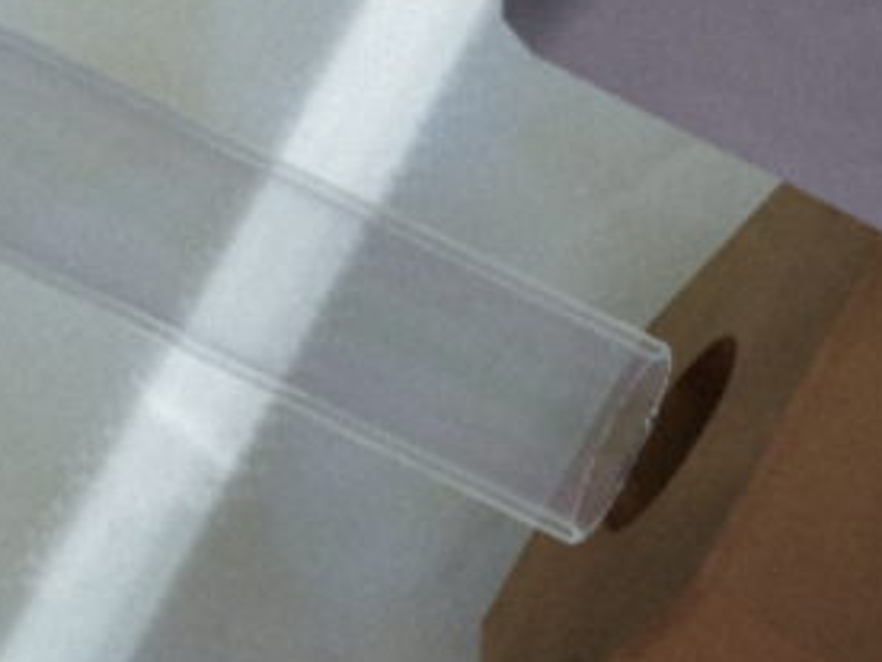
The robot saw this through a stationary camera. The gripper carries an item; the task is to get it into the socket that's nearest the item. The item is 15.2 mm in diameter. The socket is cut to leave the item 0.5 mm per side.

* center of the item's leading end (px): (620, 444)
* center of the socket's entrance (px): (669, 433)
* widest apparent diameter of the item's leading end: 221 px
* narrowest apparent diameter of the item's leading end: 40 px
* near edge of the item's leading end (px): (637, 457)
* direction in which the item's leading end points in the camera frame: [0.90, 0.44, 0.03]
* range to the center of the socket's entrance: 19.8 cm
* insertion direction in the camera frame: [0.84, 0.54, 0.06]
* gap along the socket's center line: 2.9 mm
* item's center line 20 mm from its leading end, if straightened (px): (376, 289)
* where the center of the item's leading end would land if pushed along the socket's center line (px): (654, 466)
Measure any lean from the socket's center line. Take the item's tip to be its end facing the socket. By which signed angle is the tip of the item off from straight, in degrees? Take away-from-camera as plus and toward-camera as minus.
-2°
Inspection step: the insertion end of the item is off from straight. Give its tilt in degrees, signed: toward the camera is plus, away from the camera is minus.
2°
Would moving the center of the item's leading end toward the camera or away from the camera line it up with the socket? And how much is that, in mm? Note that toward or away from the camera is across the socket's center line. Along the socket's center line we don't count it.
1.6 mm away
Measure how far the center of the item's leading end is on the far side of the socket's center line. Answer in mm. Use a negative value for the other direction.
-1.6
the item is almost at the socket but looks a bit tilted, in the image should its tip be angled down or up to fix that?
its tip should be angled down.
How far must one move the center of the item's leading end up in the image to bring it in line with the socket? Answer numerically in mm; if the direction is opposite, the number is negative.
2.5
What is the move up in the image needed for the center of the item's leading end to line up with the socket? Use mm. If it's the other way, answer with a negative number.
2.5
